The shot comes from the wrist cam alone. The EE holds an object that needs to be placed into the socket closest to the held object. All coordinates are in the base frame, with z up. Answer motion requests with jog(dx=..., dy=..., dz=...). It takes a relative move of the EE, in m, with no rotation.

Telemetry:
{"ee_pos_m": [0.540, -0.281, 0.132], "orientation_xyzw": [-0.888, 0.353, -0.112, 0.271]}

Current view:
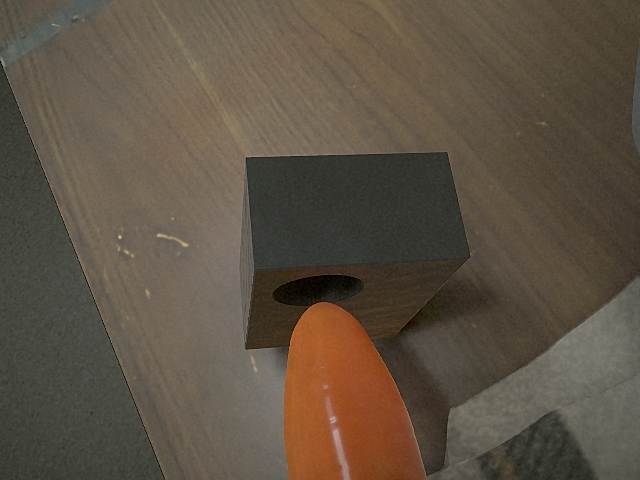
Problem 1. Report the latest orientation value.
[-0.888, 0.353, -0.112, 0.271]

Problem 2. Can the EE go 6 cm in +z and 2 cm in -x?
jog(dx=-0.020, dy=0.000, dz=0.060)
